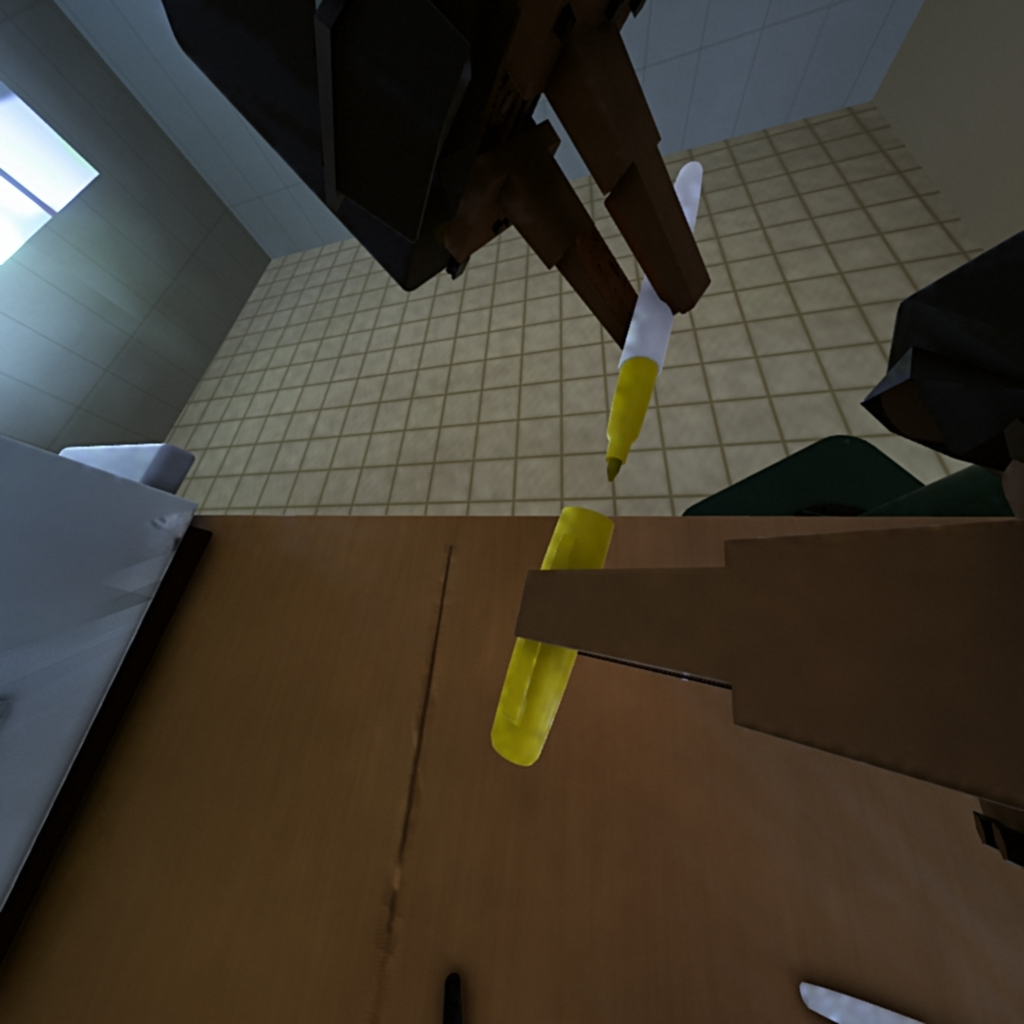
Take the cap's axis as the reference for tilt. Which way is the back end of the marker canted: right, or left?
It's canted left.

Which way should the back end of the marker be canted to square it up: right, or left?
It should be canted right.

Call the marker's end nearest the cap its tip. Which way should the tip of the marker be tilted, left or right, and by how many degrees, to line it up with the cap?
Left, 2 degrees

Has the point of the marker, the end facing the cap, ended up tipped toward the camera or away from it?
Away from it

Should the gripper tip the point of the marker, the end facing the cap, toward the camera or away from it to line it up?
Toward the camera

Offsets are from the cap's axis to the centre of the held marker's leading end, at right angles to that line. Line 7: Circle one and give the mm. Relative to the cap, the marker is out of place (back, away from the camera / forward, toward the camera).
Back, away from the camera, 1.9 mm

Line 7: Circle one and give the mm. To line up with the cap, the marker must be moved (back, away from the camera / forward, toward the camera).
Forward, toward the camera, 1.9 mm

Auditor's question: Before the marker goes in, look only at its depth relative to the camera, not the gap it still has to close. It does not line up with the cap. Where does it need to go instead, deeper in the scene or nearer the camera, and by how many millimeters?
Nearer the camera, 1.9 mm

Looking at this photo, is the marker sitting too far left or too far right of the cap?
It's sitting too far right.

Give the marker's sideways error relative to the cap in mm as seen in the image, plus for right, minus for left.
+2.6 mm
